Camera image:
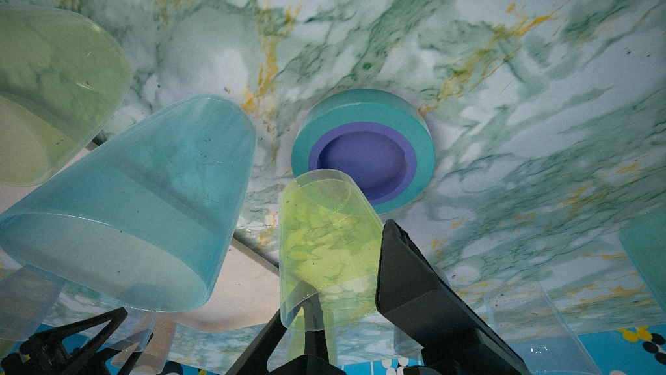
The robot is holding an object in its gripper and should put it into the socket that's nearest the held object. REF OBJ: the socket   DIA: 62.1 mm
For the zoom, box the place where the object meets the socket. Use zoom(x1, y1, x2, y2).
zoom(180, 65, 490, 375)
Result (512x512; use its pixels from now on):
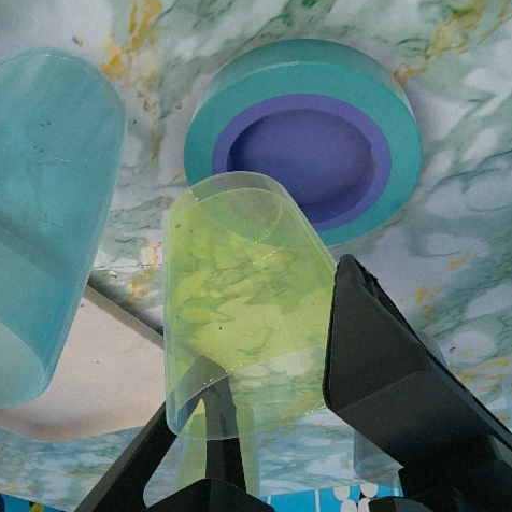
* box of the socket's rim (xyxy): [226, 108, 375, 224]
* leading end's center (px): [227, 215]
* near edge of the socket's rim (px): [309, 108]
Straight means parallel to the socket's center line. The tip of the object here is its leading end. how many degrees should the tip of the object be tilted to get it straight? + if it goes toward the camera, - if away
-4°
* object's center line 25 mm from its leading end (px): [242, 261]
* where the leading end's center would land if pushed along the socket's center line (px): [230, 200]
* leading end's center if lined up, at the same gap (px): [299, 187]
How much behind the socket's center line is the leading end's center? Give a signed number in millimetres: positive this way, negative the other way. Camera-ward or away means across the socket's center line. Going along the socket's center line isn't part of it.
19.6
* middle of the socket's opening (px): [299, 173]
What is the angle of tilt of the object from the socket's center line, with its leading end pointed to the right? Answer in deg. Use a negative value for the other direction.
-20
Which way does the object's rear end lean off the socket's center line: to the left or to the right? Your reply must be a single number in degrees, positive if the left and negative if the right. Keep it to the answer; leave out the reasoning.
-20
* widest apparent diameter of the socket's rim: 149 px
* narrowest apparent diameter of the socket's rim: 115 px
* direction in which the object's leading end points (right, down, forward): [-0.27, -0.72, 0.64]
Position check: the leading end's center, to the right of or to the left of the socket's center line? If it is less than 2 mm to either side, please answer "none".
left
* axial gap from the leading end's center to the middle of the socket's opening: 9.3 mm
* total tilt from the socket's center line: 21°
